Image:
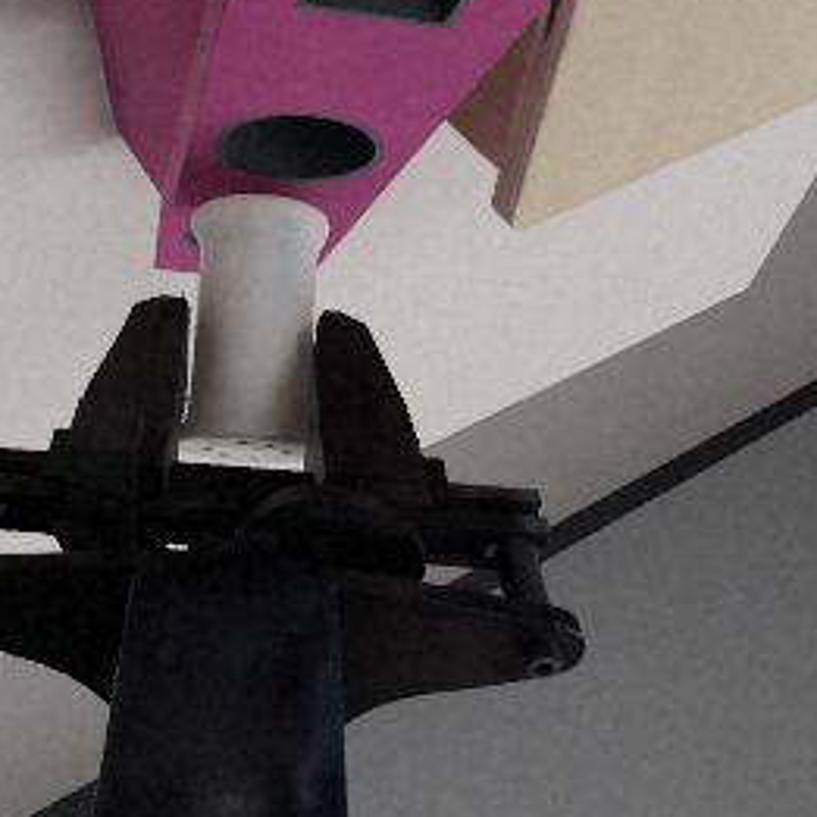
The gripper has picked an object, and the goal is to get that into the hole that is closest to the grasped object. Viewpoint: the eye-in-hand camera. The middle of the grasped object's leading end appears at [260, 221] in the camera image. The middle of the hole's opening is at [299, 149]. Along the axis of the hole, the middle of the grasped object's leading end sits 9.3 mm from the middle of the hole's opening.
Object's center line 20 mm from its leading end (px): [255, 309]
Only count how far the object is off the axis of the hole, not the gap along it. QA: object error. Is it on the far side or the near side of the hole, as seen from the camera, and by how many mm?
Far side, 18.3 mm
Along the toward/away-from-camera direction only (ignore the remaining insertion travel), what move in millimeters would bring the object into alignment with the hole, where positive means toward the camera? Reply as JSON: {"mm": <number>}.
{"mm": 18.3}
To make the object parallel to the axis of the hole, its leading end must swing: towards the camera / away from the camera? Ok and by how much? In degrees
3° towards
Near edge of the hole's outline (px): [302, 115]
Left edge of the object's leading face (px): [192, 217]
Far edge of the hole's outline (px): [296, 177]
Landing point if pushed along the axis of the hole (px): [263, 181]
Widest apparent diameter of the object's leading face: 137 px
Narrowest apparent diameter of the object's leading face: 54 px
